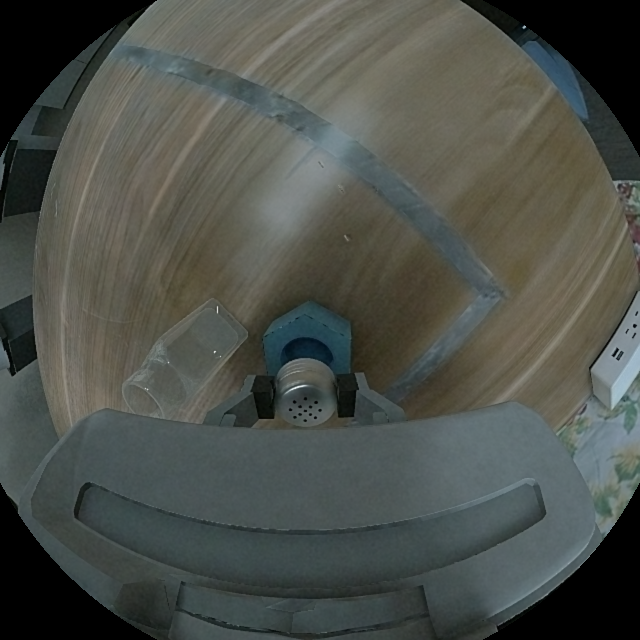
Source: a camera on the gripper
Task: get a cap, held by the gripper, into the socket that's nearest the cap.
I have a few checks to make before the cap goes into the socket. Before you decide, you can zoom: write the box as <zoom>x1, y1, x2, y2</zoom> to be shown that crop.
<zoom>230, 320, 360, 450</zoom>
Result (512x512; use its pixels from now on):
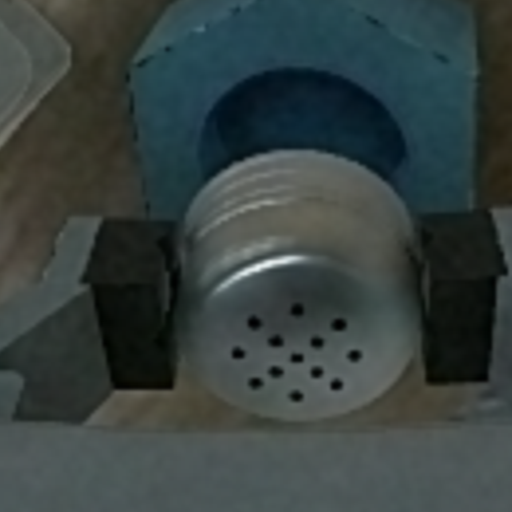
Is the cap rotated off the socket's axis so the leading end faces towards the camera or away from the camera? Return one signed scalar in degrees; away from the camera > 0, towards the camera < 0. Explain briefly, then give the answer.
If it were straight, the cap would be seen about 37° from end-on
It's seen about 36° from end-on
Its back end leans 37 - 36 = 1° towards the camera, so its leading end points away from the camera
Final answer: 1
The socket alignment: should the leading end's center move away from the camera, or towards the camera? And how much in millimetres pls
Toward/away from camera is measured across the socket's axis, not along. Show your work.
Leading end at (298, 250), socket at (302, 163)
Gap along the axis ≈ 21.6 mm
Pushed straight in, it lands at (315, 170)
Its miss has a component of 3.8 px away from the camera
Scale that way ≈ 5.32 px/mm
Offset = 3.8 / 5.32 = 0.7 mm
Final answer: 0.7 mm towards
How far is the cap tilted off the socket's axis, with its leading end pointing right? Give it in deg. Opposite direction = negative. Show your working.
Leading end at (298, 250)
20 mm back along its center line: (296, 344)
If it were straight, that would be at (277, 345)
The difference has a component of 18.7 px right
At about 8.18 px/mm, that's 18.7 / 8.18 = 2.3 mm
Its back end leans asin(2.3 / 20) = 7° that way, so its leading end points left
Final answer: -7
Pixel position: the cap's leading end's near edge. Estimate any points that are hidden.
(321, 152)
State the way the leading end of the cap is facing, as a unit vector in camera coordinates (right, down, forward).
[-0.04, -0.36, 0.93]
